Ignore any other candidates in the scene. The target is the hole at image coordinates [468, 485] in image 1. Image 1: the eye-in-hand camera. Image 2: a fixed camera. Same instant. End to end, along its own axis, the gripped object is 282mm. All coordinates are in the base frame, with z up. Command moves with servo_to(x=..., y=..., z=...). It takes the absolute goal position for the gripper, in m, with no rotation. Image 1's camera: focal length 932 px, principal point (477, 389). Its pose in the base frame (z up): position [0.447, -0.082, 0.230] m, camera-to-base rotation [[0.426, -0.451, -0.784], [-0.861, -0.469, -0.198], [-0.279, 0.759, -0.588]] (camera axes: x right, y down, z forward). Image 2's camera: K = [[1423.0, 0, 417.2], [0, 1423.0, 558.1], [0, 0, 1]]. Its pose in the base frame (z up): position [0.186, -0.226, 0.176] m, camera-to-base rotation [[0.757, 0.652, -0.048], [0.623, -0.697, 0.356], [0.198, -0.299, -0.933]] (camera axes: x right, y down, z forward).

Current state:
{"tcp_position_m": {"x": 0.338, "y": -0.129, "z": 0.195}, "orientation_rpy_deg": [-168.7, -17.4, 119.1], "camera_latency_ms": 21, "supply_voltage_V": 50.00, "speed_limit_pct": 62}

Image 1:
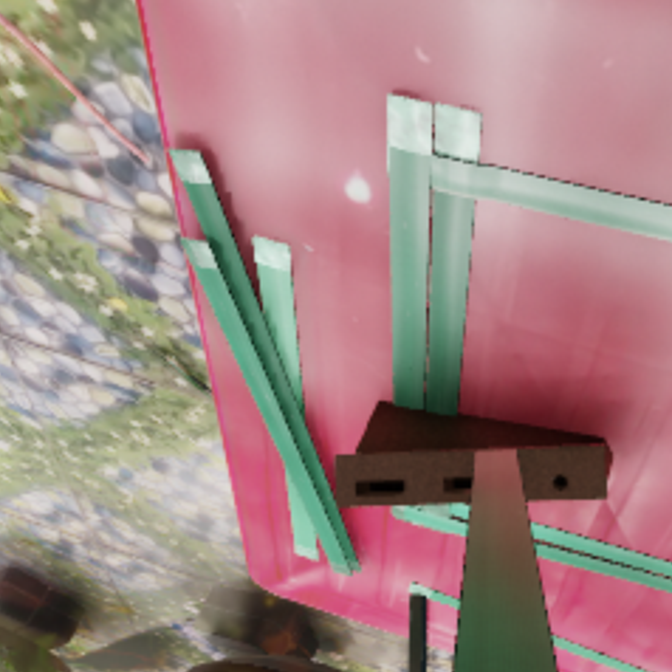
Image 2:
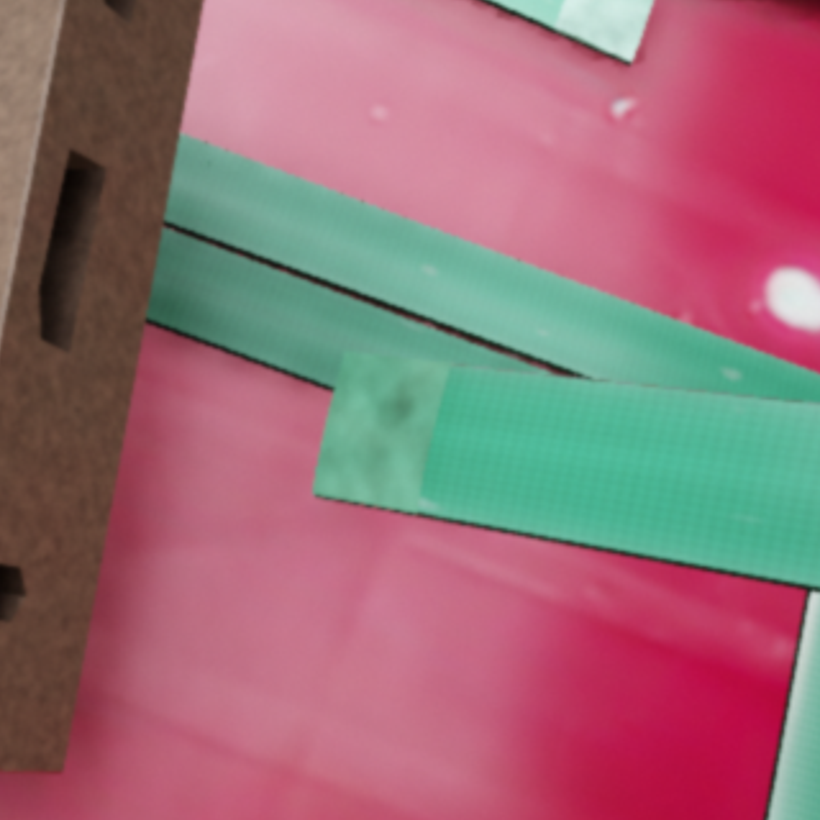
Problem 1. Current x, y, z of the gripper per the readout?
{"x": 0.338, "y": -0.129, "z": 0.195}
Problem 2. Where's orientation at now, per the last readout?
[-168.7, -17.4, 119.1]
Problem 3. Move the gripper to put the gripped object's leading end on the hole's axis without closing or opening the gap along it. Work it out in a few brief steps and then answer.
Now at {"x": 0.338, "y": -0.129, "z": 0.195}
Move by {"x": -0.013, "y": 0.005, "z": 0.014}
x: 0.338 - 0.013 = 0.325
y: -0.129 + 0.005 = -0.124
z: 0.195 + 0.014 = 0.209
Answer: servo_to(x=0.325, y=-0.124, z=0.209)
